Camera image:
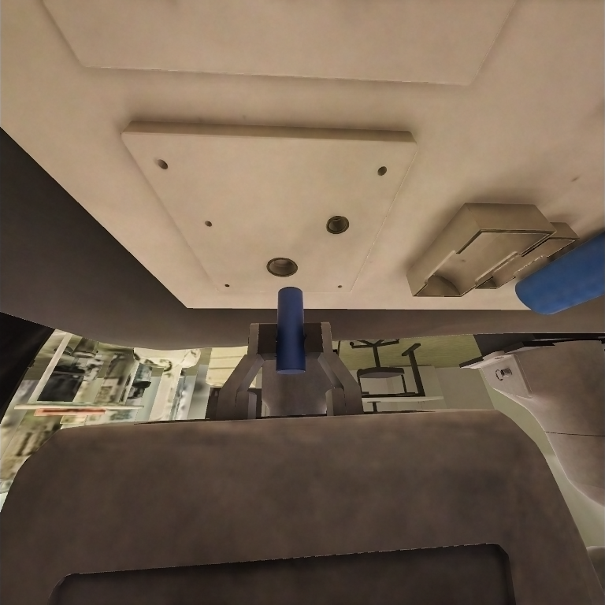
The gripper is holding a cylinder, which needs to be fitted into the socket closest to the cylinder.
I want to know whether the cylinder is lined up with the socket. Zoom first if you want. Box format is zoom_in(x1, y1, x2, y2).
zoom_in(190, 240, 370, 420)
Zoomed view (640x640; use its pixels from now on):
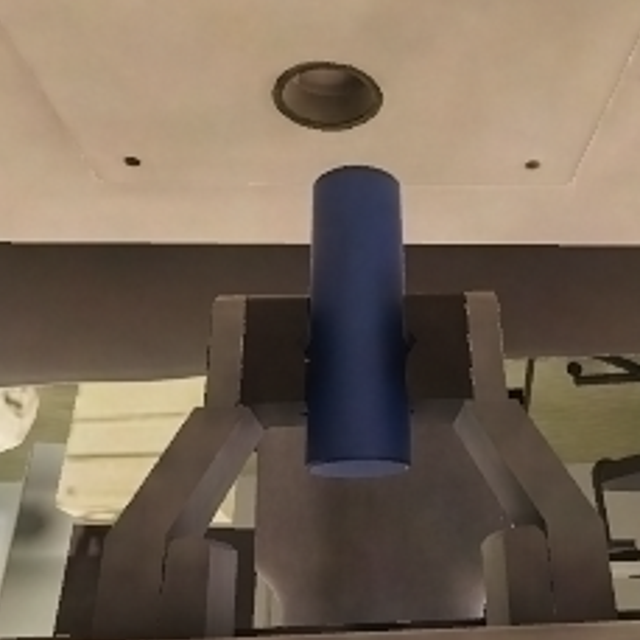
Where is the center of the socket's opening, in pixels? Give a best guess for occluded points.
(328, 98)
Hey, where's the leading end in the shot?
(356, 187)
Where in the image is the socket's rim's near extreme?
(328, 68)
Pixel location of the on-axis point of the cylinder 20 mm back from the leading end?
(357, 289)
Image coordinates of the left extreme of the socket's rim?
(282, 96)
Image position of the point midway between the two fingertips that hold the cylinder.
(357, 298)
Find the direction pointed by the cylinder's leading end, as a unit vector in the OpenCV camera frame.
[-0.04, -0.88, 0.47]
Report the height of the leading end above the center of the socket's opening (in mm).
21
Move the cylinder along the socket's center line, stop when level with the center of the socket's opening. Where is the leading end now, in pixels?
(358, 94)
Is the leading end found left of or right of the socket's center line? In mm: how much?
6 mm right
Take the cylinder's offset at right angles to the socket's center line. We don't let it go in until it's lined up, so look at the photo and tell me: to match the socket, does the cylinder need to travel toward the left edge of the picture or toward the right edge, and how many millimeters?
Toward the left edge, 6 mm
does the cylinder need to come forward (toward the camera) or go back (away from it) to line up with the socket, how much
back, 2 mm
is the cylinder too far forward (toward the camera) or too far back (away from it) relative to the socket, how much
too far forward, 2 mm
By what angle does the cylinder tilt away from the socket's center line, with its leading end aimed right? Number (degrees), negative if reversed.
-1
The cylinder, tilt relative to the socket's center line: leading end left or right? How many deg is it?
1° left
